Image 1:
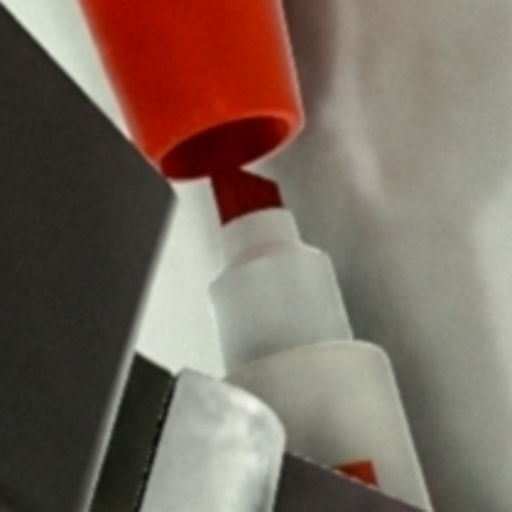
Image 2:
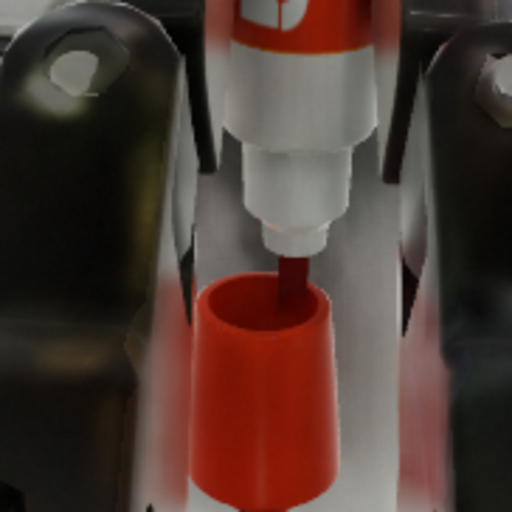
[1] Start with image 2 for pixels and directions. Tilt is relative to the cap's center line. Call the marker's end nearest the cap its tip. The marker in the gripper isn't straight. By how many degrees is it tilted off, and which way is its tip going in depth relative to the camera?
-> 2.0°, tip away from the camera
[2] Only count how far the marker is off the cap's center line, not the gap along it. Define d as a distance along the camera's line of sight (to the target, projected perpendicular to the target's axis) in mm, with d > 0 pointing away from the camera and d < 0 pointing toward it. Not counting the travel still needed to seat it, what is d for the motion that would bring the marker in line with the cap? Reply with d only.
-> -2.0
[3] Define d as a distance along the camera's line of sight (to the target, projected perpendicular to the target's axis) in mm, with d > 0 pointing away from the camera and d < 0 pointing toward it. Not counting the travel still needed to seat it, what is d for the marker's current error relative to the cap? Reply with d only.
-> 2.0
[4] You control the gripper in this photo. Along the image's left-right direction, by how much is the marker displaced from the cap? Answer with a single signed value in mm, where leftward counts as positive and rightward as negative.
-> -3.2 mm
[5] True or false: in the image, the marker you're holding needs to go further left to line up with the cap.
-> True
